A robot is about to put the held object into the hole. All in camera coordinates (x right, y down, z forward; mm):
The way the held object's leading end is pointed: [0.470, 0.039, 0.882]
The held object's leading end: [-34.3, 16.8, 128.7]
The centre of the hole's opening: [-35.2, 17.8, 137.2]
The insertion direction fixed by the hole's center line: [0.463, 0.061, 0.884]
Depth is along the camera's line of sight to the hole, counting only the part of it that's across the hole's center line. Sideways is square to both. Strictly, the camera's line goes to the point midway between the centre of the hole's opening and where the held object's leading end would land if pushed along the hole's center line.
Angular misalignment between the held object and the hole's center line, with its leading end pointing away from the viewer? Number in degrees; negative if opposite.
-1

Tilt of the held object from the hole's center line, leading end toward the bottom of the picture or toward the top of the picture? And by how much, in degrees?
up, 1°

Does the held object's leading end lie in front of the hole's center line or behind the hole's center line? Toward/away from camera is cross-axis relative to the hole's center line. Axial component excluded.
in front
